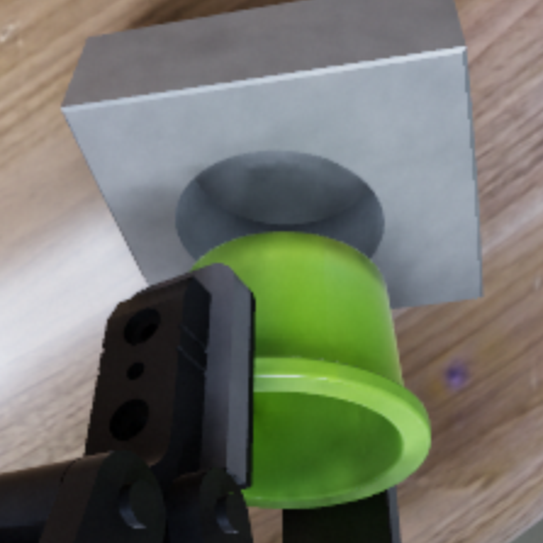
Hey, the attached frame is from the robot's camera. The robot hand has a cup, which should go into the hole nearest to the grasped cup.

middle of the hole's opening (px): [279, 227]
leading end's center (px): [285, 297]
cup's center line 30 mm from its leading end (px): [280, 429]
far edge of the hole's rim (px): [276, 291]
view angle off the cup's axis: 52°
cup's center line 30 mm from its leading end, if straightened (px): [277, 429]
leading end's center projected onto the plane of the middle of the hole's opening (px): [288, 237]

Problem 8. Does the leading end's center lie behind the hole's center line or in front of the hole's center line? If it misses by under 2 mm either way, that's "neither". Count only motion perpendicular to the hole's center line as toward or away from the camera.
behind

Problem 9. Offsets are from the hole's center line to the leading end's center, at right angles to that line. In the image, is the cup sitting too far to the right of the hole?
Yes
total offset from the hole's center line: 3.5 mm
